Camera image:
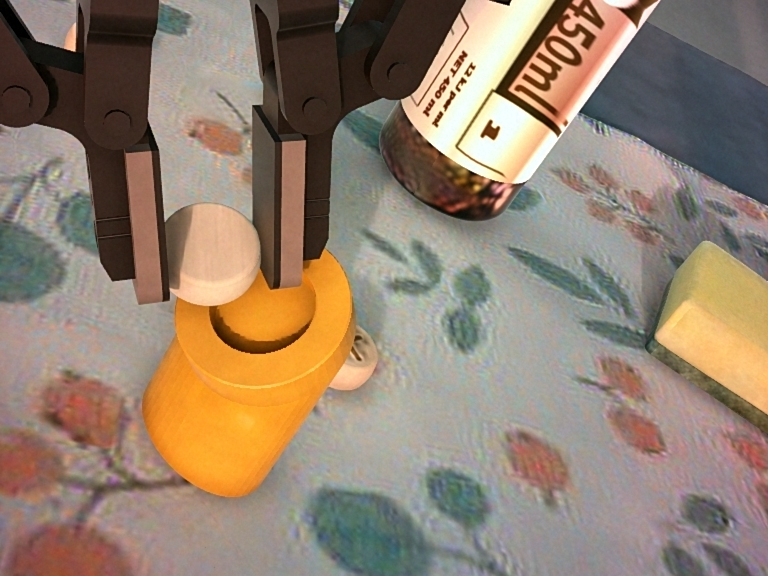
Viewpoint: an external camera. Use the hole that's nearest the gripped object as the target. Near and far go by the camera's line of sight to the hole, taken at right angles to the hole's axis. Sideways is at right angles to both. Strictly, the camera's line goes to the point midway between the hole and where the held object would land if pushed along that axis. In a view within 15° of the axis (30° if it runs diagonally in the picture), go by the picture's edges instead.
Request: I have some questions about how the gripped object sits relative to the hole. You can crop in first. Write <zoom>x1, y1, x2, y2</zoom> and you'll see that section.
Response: <zoom>100, 40, 490, 430</zoom>
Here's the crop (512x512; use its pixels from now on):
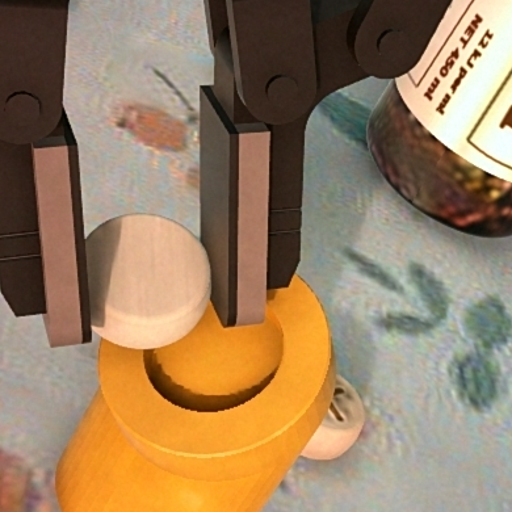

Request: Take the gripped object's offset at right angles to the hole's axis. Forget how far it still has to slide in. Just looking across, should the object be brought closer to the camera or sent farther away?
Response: closer

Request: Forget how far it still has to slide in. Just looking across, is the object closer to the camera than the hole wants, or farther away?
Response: farther away

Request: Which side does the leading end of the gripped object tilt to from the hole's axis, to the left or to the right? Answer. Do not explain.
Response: Left
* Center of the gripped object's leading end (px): x=140, y=295
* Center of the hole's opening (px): x=213, y=348
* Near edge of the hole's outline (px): x=236, y=406
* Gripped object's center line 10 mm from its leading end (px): x=144, y=265
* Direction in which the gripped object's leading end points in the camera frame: [-0.21, 0.51, 0.84]
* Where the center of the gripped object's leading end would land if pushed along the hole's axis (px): x=147, y=311
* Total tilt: 16°
